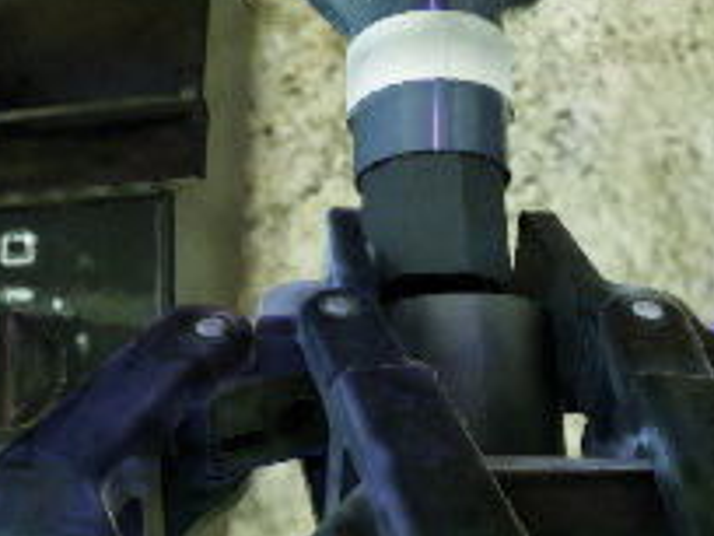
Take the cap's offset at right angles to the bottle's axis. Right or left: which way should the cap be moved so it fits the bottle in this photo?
left
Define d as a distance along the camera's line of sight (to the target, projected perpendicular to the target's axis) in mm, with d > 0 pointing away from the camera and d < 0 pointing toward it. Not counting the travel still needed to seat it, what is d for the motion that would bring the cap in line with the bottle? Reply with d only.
-3.4
